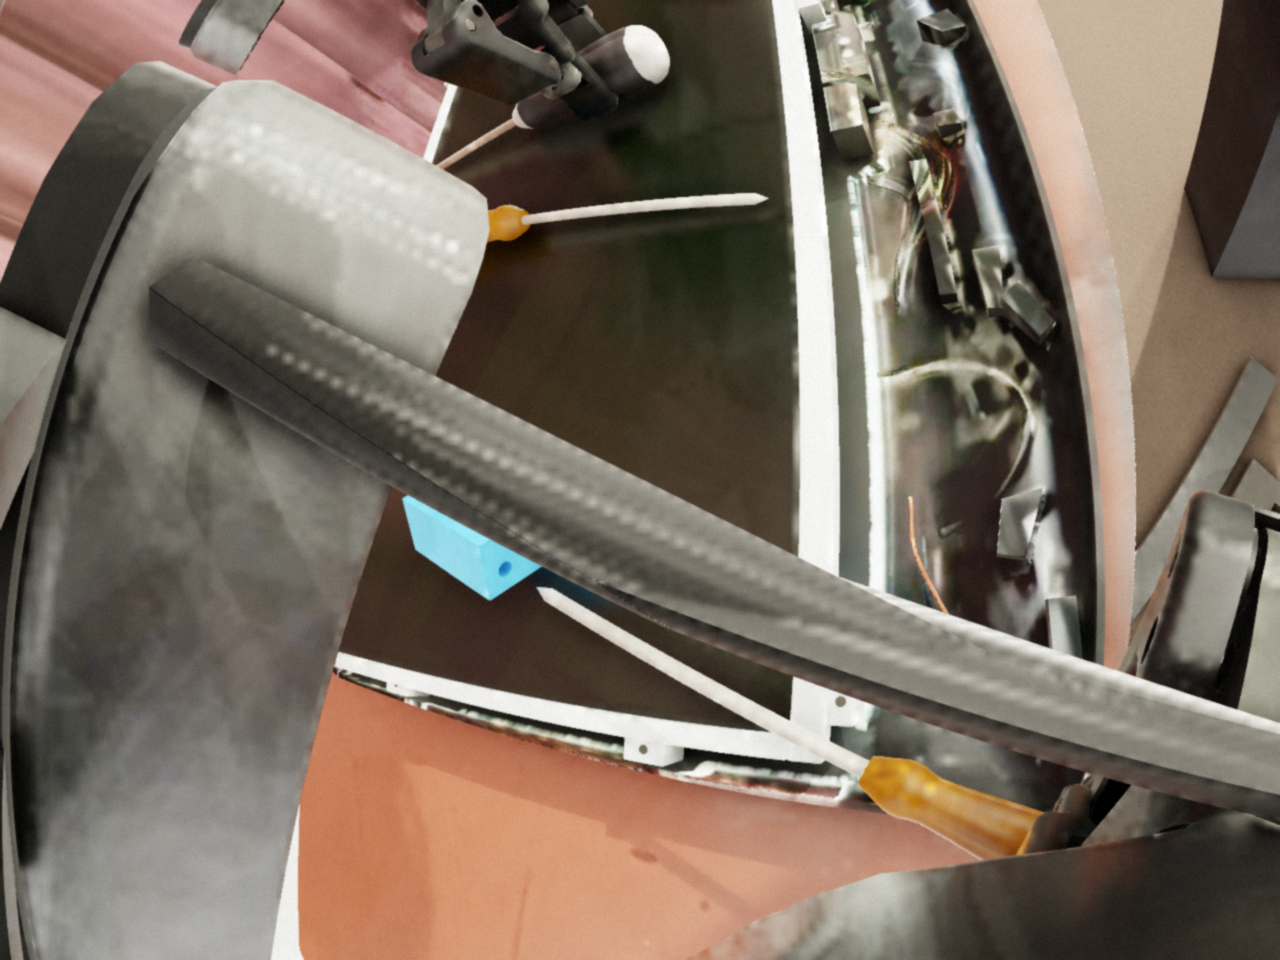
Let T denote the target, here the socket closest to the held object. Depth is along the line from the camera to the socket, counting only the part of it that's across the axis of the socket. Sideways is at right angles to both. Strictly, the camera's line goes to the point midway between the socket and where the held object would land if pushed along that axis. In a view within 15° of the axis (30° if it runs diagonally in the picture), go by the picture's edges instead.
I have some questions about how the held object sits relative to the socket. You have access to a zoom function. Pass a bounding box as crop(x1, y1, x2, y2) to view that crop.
crop(480, 540, 600, 660)
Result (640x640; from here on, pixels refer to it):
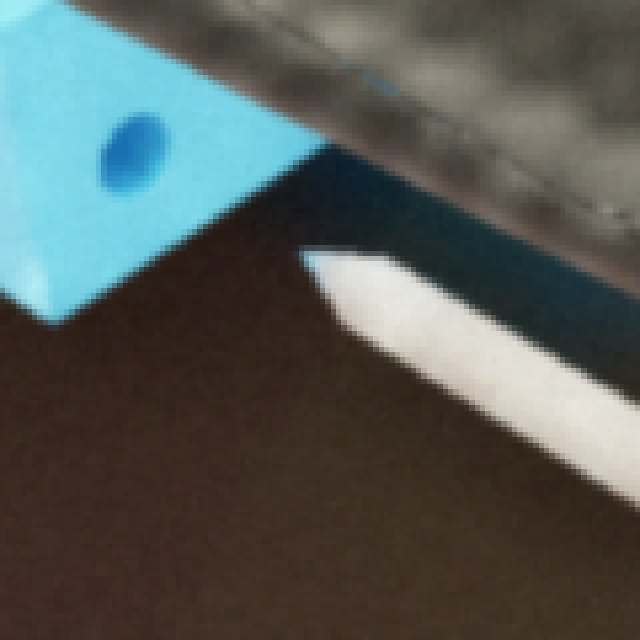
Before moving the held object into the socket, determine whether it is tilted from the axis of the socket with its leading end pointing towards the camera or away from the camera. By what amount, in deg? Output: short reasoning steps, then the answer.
Leading end at [299, 250]
20 mm back along its center line: [526, 389]
If it were straight, that would be at [531, 386]
The difference has a component of 3.4 px towards the camera
At about 9.46 px/mm, that's 3.4 / 9.46 = 0.4 mm
Its tail end leans asin(0.4 / 20) = 1° that way, so its leading end points away from the camera
Answer: Away, 1 degree
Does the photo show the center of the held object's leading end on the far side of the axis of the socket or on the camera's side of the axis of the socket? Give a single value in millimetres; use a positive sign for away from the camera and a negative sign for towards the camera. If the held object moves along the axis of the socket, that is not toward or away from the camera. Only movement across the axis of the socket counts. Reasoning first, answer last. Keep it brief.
Leading end at [299, 250], socket at [134, 156]
Gap along the axis ≈ 9.7 mm
Pushed straight in, it lands at [196, 189]
Its miss has a component of 70.3 px away from the camera
Scale that way ≈ 10.35 px/mm
Offset = 70.3 / 10.35 = 6.8 mm
Answer: 6.8
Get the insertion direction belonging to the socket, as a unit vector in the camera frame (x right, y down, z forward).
[-0.77, -0.30, 0.56]
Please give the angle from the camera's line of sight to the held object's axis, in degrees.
51 degrees
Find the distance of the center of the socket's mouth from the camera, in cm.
21.1 cm
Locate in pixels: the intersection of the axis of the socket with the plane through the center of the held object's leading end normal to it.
[237, 218]
